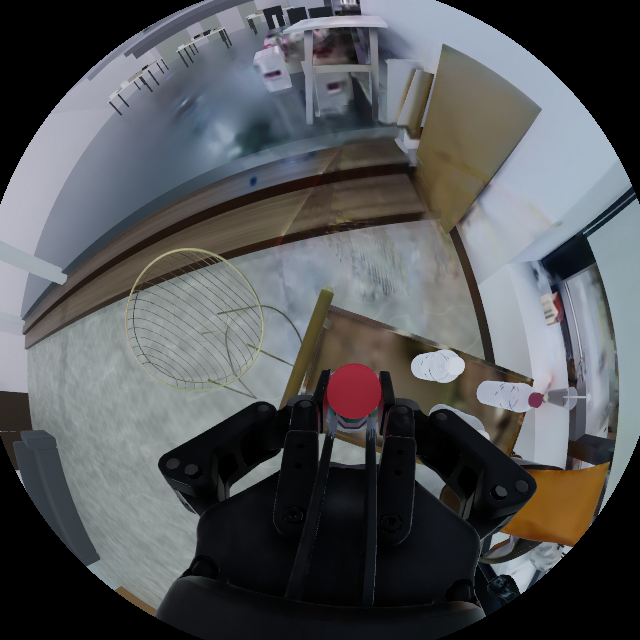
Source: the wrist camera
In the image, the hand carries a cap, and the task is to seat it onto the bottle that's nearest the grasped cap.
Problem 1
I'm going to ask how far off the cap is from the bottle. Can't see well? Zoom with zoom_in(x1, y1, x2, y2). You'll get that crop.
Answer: zoom_in(320, 300, 440, 420)
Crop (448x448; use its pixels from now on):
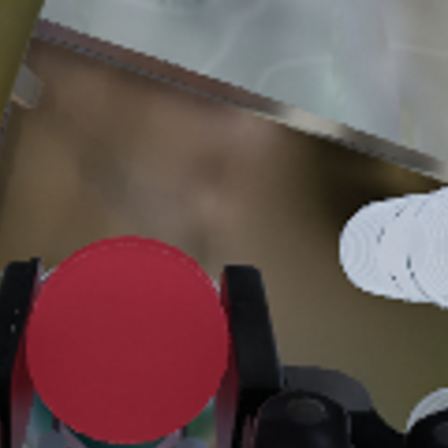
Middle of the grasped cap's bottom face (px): (127, 333)
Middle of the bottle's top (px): (121, 416)
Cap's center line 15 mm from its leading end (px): (127, 342)
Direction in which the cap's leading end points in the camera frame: [0.15, 0.20, 0.97]
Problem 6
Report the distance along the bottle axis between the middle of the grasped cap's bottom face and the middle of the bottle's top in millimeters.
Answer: Can't tell exactly when looking along the axis: probably 0 to 15 mm. A look from the side would settle it.
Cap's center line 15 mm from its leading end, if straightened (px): (126, 342)
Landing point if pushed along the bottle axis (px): (128, 328)
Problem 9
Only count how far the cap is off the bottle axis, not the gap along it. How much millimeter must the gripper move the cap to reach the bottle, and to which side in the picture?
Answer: 1.2 mm to the left
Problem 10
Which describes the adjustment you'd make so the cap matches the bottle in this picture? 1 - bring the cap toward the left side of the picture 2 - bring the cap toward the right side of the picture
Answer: 1
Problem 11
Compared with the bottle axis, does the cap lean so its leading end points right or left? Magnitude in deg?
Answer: Left, 1°
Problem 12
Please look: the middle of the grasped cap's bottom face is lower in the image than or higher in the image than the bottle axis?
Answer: Higher
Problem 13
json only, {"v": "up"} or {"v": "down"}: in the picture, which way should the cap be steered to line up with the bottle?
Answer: {"v": "down"}
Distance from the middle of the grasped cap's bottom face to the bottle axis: 16.1 mm
